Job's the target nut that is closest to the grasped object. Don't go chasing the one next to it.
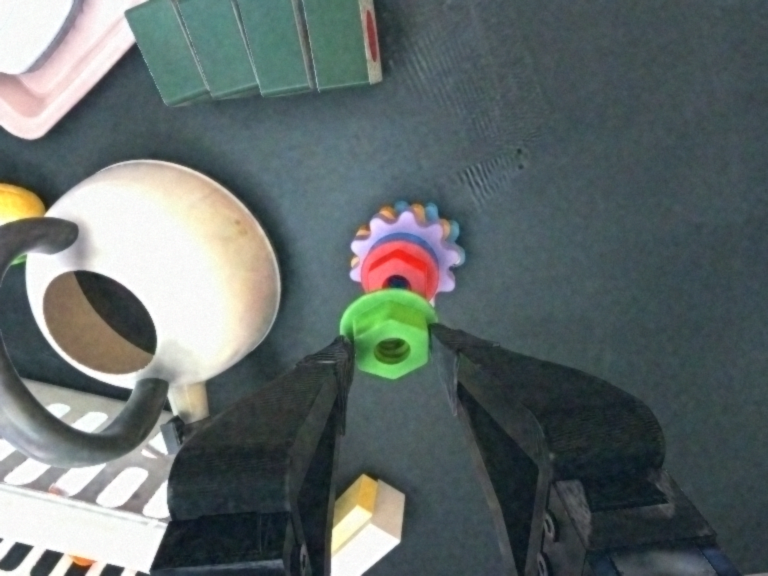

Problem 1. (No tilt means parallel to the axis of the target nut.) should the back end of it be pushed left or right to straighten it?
left
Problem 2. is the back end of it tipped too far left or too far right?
right
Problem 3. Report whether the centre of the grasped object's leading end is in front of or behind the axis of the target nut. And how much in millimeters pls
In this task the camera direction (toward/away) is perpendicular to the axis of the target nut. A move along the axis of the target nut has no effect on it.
0.1 mm behind
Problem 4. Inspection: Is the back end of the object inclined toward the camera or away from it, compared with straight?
The back end is inclined 8° away from the camera.
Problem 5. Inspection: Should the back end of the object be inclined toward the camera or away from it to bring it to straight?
The back end should be inclined 8° toward the camera.
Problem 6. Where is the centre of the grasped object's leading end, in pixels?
(388, 325)
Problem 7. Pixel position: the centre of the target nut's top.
(396, 288)
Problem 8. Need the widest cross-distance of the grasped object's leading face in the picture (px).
98
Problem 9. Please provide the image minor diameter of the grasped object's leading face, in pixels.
73
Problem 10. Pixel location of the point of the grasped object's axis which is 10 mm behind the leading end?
(391, 345)
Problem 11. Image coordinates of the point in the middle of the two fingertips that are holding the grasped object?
(390, 337)
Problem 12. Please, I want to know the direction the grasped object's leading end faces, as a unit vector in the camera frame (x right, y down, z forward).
[-0.08, -0.59, 0.81]
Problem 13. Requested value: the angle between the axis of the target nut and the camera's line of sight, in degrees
26
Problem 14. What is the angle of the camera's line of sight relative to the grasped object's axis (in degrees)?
41
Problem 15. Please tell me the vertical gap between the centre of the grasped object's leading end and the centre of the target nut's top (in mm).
30.4
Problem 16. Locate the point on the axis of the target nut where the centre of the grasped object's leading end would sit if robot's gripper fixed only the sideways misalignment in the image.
(387, 325)
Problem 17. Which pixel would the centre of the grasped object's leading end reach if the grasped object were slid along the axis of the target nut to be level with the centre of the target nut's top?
(397, 289)
